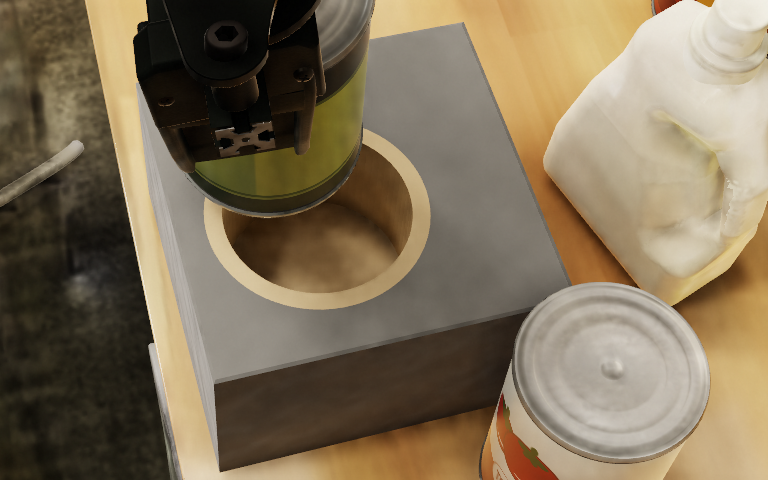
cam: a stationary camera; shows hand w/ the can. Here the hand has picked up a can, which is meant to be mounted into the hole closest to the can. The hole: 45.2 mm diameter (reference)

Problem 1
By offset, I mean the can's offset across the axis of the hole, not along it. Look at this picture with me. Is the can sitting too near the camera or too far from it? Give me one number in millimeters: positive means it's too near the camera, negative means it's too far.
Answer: -10.0 mm

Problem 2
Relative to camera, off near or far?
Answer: Far

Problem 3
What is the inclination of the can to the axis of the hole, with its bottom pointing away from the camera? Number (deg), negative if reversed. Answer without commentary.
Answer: 7

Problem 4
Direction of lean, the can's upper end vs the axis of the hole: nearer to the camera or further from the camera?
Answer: Nearer
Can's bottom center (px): [268, 134]
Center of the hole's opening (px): [317, 210]
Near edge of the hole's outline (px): [316, 293]
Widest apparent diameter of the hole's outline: 191 px
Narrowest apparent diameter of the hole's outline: 159 px
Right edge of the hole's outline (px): [412, 213]
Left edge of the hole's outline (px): [221, 207]
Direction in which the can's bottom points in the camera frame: [-0.06, 0.41, 0.91]
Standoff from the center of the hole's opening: 16.3 mm
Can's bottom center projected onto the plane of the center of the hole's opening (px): [268, 173]
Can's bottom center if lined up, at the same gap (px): [319, 171]
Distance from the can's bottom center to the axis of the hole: 15.7 mm
